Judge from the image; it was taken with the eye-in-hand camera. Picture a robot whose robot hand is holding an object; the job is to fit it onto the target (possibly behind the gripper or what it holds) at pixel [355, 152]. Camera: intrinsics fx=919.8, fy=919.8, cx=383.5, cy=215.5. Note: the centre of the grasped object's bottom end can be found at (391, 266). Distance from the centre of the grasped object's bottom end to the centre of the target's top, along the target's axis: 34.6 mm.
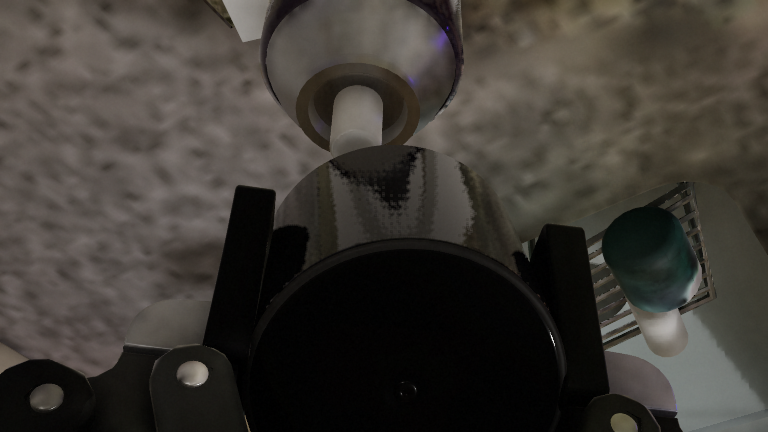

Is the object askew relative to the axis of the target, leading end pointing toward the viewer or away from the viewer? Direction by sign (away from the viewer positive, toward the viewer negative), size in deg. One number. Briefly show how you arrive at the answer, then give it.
If it were straight, the object would be seen about 50° from end-on
It's seen about 24° from end-on
Its tail end leans 50 - 24 = 26° toward the viewer, so its leading end points away from the viewer
Answer: 26
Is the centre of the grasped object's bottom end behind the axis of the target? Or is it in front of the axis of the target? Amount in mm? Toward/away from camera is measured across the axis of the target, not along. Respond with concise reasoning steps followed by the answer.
Leading end at (391, 266), target at (355, 152)
Gap along the axis ≈ 34.6 mm
Pushed straight on, it lands at (394, 151)
Its miss has a component of 3.1 px toward the viewer
Scale that way ≈ 3.2 px/mm
Offset = 3.1 / 3.2 = 1.0 mm
Answer: in front, 1.0 mm
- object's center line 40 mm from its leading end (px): (402, 367)
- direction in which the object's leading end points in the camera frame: [-0.04, -0.36, 0.93]
